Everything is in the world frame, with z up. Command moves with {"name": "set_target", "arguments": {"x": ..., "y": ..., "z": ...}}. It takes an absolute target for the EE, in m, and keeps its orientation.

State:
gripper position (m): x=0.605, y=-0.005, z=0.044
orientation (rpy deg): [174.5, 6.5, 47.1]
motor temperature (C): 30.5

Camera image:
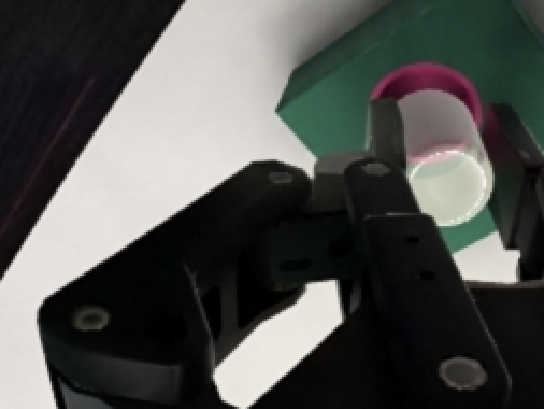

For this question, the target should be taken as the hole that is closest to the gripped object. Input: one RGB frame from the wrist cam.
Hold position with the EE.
{"name": "set_target", "arguments": {"x": 0.605, "y": -0.005, "z": 0.044}}
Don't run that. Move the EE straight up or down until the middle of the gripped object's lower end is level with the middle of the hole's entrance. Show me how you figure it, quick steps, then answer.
Now at x=0.605, y=-0.005, z=0.044
Move by x=0.000, y=0.000, z=-0.004
x: 0.605 + 0.000 = 0.605
y: -0.005 + 0.000 = -0.005
z: 0.044 - 0.004 = 0.040
So: {"name": "set_target", "arguments": {"x": 0.605, "y": -0.005, "z": 0.040}}
